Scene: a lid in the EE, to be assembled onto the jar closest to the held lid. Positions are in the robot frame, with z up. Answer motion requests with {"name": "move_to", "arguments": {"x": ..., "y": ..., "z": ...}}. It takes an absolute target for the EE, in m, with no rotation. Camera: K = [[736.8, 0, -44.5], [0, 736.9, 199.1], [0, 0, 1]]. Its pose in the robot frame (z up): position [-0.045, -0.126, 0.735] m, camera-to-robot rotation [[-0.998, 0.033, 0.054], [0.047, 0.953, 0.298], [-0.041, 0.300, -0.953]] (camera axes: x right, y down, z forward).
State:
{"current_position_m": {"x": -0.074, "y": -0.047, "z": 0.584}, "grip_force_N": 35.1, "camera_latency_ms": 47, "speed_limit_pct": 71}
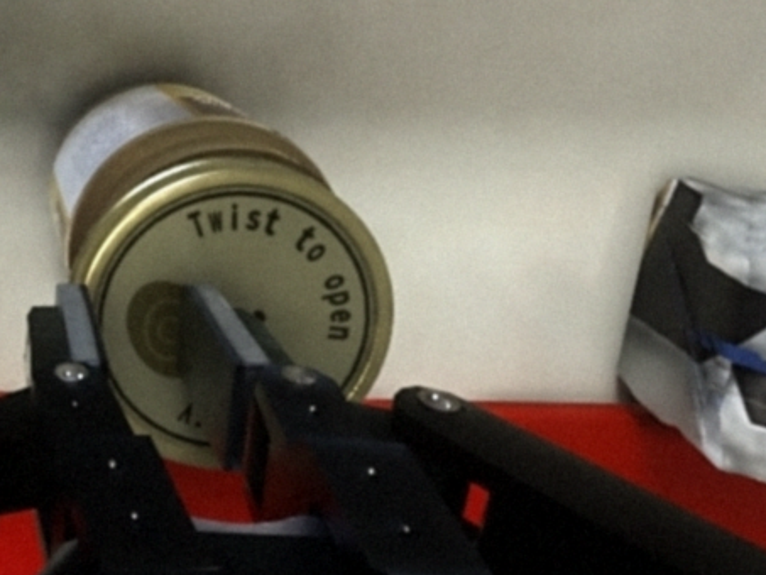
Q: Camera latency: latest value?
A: 47 ms
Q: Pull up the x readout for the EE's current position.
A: -0.074
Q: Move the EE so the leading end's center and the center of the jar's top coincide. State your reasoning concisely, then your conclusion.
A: Now at {"x": -0.074, "y": -0.047, "z": 0.584}
Move by {"x": -0.004, "y": -0.003, "z": -0.014}
x: -0.074 - 0.004 = -0.078
y: -0.047 - 0.003 = -0.050
z: 0.584 - 0.014 = 0.570
=> {"name": "move_to", "arguments": {"x": -0.078, "y": -0.050, "z": 0.570}}
